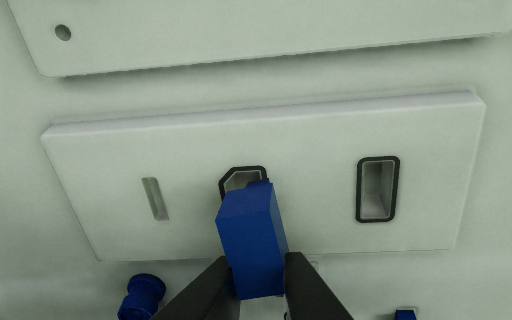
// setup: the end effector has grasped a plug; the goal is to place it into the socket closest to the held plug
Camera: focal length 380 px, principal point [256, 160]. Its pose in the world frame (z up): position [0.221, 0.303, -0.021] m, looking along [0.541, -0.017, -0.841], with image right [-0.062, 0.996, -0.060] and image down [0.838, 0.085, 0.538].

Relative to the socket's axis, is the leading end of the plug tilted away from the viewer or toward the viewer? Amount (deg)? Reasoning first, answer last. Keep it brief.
If it were straight, the plug would be seen about 40° from end-on
It's seen about 25° from end-on
Its back end leans 40 - 25 = 15° toward the viewer, so its leading end points away from the viewer
Answer: 15° away
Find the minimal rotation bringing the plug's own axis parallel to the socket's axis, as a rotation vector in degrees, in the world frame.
[-2, 15, 0]
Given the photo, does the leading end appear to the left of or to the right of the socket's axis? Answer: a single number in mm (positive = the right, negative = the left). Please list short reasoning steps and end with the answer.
Leading end at [261, 207], socket at [246, 199]
Gap along the axis ≈ 2.6 mm
Pushed straight in, it lands at [262, 201]
Its miss has a component of 15.8 px to the right
Scale that way ≈ 3.43 px/mm
Offset = 15.8 / 3.43 = 4.6 mm
Answer: 4.6
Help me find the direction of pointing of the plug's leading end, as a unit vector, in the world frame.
[0.25, 0.04, -0.97]
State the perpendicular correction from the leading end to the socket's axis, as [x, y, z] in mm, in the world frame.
[-0.2, -4.6, 0.0]
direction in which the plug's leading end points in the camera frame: [0.08, -0.30, 0.95]
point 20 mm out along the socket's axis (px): [239, 250]
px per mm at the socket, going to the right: 3.4
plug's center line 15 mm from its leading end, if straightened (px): [258, 245]
